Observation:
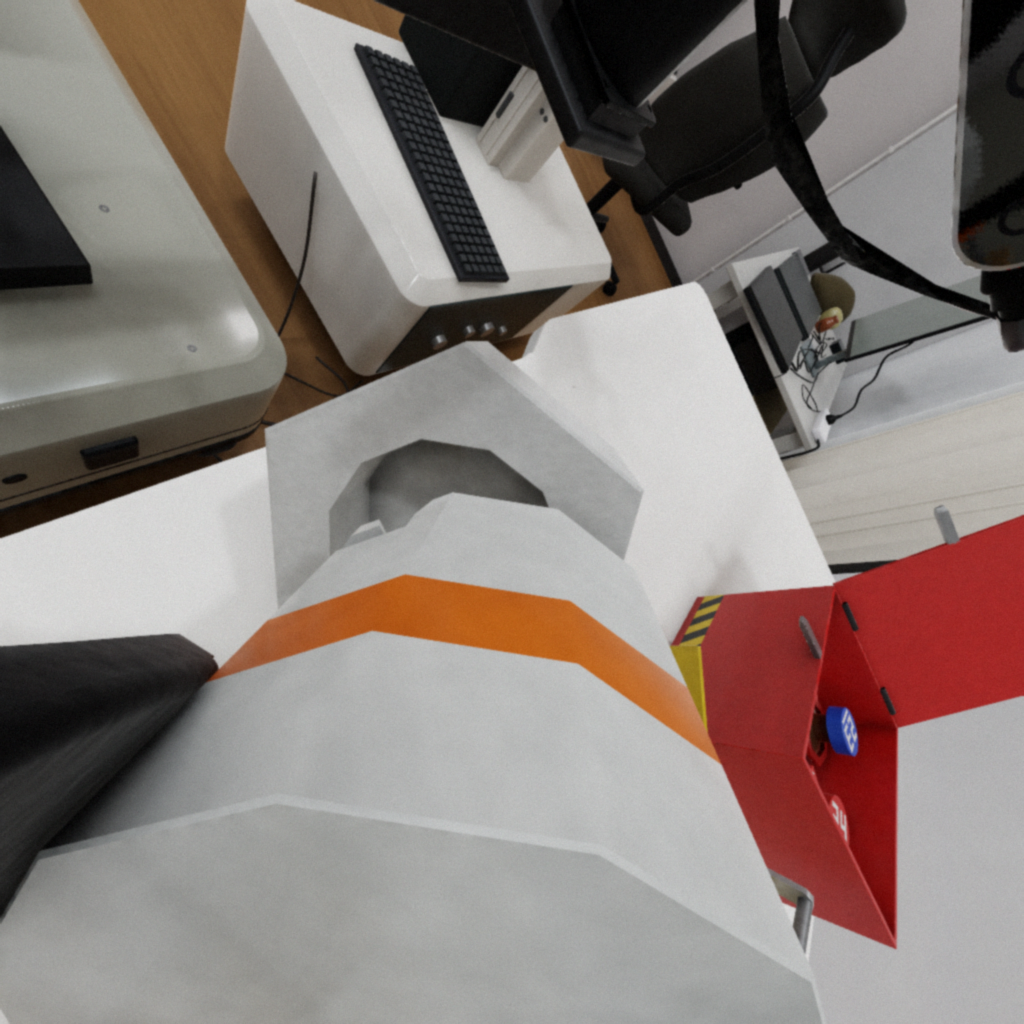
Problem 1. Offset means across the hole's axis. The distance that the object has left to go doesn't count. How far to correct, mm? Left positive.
14 mm

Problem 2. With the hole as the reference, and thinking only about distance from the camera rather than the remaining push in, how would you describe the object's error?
Closer to the camera than the target

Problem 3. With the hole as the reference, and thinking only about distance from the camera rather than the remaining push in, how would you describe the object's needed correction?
Further from the camera
